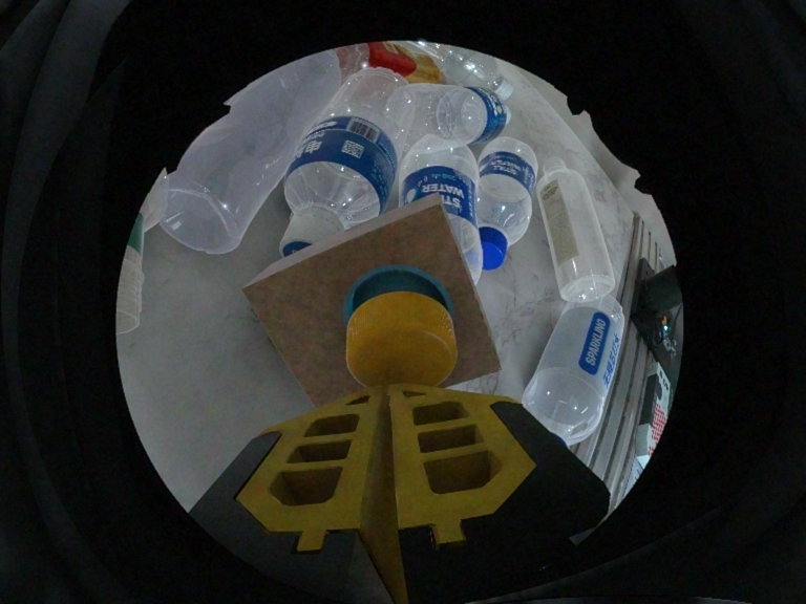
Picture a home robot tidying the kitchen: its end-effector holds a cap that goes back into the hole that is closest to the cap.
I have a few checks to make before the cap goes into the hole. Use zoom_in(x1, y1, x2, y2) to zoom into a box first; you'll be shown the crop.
zoom_in(300, 190, 530, 420)
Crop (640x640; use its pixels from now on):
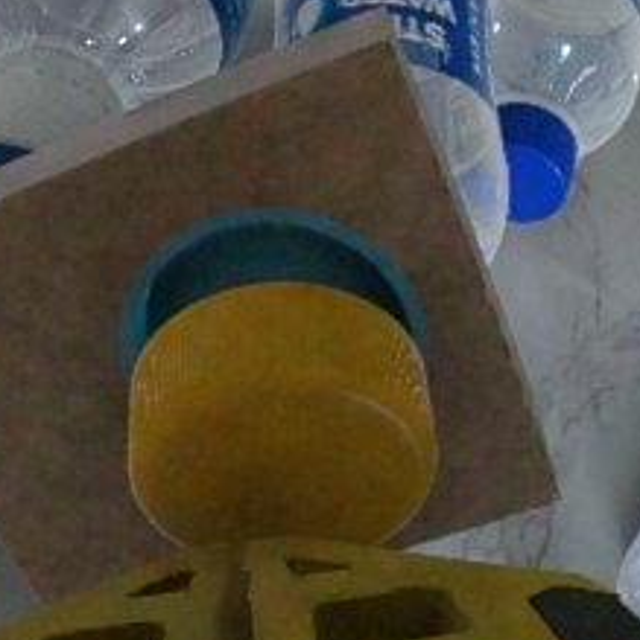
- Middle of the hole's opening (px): (271, 355)

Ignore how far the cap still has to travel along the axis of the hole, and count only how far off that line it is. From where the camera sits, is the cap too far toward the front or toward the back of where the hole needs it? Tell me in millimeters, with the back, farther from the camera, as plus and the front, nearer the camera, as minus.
-2 mm

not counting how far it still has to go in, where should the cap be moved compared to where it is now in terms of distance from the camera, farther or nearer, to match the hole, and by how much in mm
farther, 2 mm
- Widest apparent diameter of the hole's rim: 281 px
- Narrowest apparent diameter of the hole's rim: 249 px
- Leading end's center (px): (278, 398)
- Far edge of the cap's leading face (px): (254, 493)

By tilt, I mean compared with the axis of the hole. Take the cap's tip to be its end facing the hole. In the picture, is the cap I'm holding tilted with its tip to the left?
Yes

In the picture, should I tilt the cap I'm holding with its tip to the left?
No
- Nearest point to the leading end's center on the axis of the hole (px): (259, 414)
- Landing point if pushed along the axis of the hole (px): (289, 340)

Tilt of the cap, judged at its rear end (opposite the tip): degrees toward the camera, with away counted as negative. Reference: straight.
-13°

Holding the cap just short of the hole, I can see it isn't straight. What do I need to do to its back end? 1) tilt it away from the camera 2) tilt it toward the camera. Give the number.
2
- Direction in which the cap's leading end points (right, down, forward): [-0.05, -0.63, 0.78]
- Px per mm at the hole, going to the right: 8.7
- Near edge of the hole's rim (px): (296, 225)

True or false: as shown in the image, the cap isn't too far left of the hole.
True

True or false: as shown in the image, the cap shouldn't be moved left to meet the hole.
False
